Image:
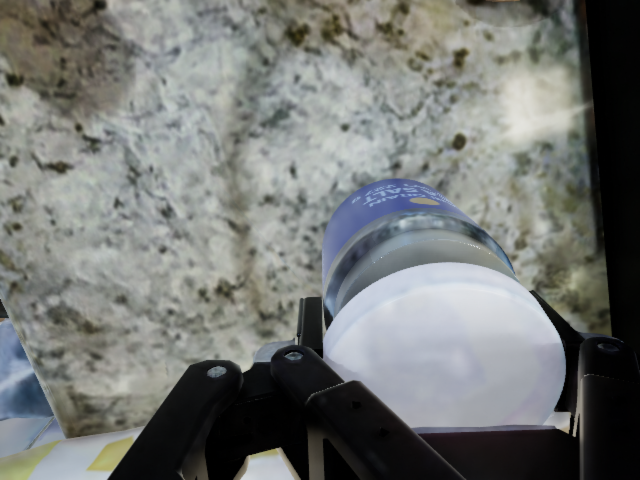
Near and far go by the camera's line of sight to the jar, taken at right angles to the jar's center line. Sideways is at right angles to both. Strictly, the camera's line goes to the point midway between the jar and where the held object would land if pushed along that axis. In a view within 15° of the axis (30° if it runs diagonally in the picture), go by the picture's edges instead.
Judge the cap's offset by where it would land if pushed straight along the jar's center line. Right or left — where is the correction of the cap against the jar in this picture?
Right
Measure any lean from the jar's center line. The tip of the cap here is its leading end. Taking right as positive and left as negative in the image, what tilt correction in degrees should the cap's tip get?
-4°
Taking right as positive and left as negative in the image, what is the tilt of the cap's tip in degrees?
4°
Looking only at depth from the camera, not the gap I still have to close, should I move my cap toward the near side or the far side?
Toward the near side.
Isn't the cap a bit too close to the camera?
No
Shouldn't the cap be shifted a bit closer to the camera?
Yes
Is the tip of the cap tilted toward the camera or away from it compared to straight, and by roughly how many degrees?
Toward the camera, 8°
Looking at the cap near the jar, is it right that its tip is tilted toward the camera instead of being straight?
Yes
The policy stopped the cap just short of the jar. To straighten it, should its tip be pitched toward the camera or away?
Its tip should be pitched away from the camera.
